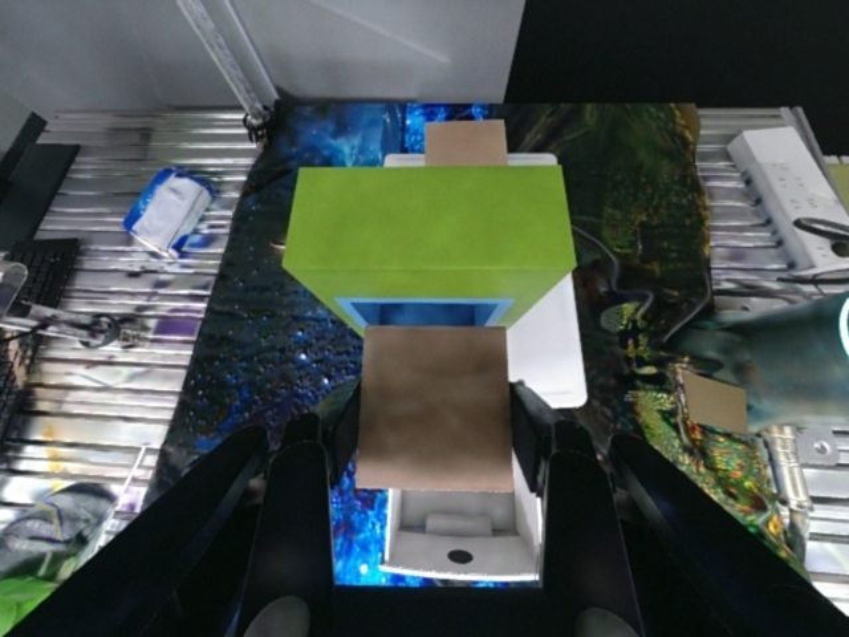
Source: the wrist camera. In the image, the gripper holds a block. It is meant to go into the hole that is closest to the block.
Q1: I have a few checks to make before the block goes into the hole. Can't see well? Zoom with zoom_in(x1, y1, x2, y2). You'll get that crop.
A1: zoom_in(290, 210, 630, 550)
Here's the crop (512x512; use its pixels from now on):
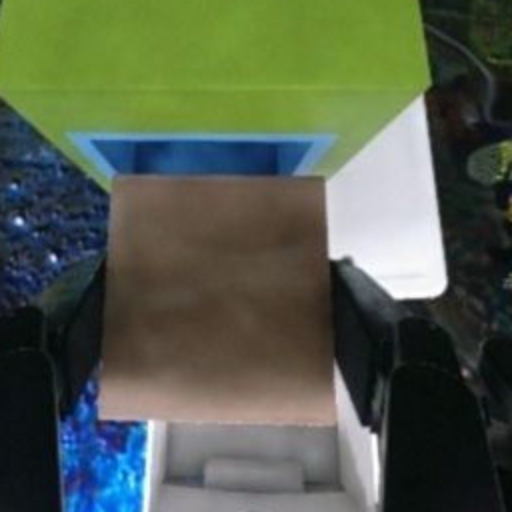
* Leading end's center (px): (216, 190)
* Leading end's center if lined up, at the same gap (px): (203, 188)
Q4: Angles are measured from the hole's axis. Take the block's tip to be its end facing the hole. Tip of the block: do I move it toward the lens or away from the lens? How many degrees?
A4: Away from the lens, 5°
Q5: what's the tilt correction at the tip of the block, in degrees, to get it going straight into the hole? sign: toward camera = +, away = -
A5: -5°
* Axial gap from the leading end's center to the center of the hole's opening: 5.4 mm
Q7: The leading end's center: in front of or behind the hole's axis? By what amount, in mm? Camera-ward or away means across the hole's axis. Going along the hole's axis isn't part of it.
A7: Can't tell exactly from this view: probably between 2.0 mm behind and 13.0 mm behind. A closer look or another angle would help.
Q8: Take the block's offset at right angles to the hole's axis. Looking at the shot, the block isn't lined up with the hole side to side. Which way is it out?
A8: Right
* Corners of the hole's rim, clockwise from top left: (88, 139), (315, 141), (278, 193), (133, 192)
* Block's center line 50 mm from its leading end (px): (215, 352)
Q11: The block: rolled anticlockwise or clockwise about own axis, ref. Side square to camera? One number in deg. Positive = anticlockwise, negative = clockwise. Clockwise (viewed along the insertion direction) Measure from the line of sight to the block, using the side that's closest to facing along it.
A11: -1
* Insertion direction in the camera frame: [0.02, -0.96, 0.28]
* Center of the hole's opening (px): (203, 172)
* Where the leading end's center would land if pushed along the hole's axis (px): (216, 175)
